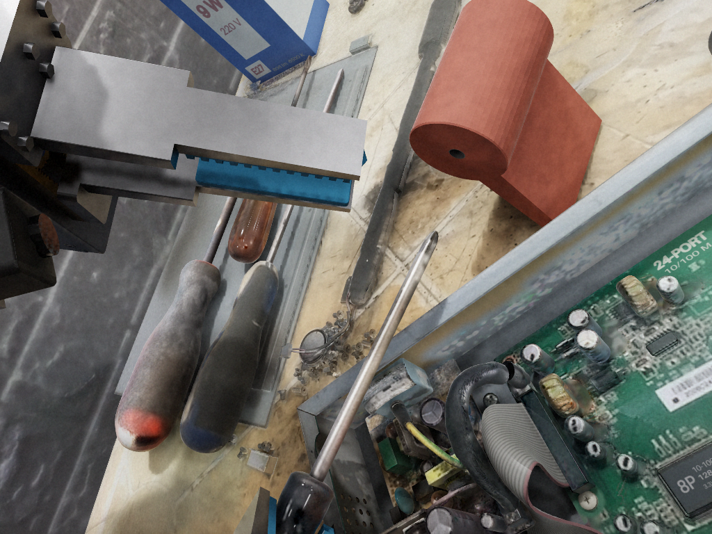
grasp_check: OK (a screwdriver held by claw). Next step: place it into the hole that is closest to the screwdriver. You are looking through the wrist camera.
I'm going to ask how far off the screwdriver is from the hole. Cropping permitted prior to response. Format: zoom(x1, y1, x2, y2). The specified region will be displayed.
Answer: zoom(330, 130, 570, 370)
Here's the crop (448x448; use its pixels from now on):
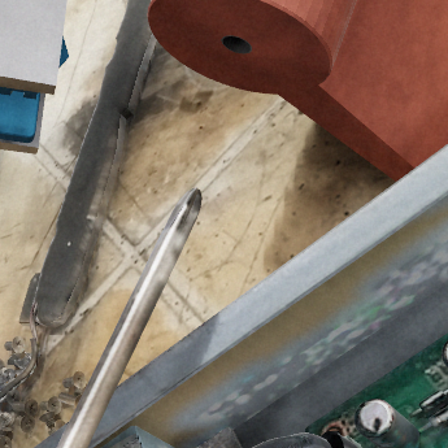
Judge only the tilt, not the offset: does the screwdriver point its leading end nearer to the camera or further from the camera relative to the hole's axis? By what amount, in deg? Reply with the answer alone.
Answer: 3 degrees further
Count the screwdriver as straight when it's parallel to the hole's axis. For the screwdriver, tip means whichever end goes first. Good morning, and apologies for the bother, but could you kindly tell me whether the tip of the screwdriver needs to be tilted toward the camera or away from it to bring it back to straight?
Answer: Toward
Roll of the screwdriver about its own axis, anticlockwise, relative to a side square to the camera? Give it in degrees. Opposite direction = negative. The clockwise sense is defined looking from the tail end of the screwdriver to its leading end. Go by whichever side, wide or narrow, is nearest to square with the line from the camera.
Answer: -32
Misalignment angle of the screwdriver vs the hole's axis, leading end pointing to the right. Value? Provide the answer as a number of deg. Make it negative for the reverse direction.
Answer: 5
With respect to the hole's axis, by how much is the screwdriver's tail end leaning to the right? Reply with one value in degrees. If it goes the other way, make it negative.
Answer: -5
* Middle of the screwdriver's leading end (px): [197, 188]
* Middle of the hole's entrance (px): [236, 44]
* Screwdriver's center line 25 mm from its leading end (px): [145, 294]
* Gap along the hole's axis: 33 mm
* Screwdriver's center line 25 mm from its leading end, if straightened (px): [154, 300]
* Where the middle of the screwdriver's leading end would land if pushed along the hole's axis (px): [251, 49]
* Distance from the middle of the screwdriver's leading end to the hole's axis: 3 mm
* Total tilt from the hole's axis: 6 degrees
